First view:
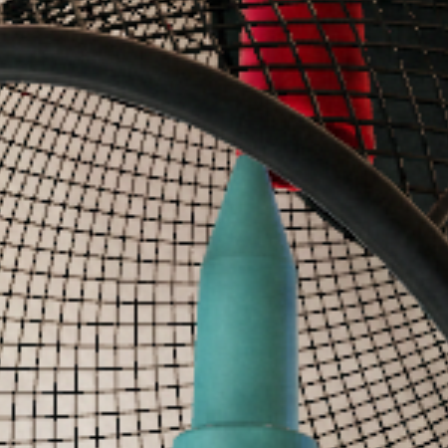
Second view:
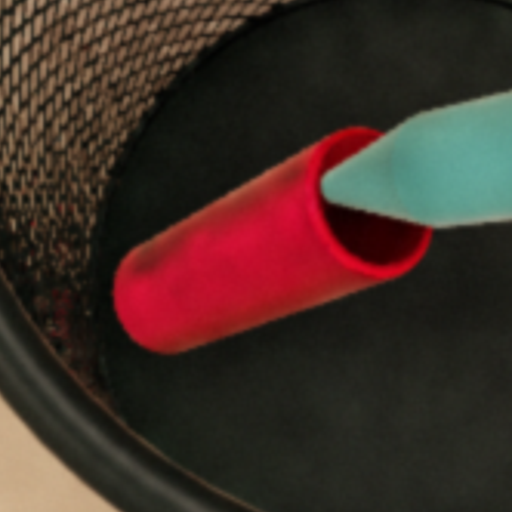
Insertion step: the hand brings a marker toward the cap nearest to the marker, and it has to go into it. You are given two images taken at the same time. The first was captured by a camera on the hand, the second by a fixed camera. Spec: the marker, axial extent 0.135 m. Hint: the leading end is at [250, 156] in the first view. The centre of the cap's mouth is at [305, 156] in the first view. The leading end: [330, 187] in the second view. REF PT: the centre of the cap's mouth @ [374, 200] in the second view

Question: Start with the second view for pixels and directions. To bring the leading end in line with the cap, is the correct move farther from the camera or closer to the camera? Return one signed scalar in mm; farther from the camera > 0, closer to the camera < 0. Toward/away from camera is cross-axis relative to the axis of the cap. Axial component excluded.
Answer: 7.4
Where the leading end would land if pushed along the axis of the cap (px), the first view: [250, 132]
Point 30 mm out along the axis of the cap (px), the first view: [309, 371]
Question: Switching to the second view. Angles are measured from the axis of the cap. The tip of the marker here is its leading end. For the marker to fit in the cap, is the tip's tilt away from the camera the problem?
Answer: No
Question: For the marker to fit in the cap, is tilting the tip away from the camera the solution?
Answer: Yes
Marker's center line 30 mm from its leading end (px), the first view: [245, 397]
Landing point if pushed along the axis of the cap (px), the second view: [311, 197]
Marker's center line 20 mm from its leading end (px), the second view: [472, 162]
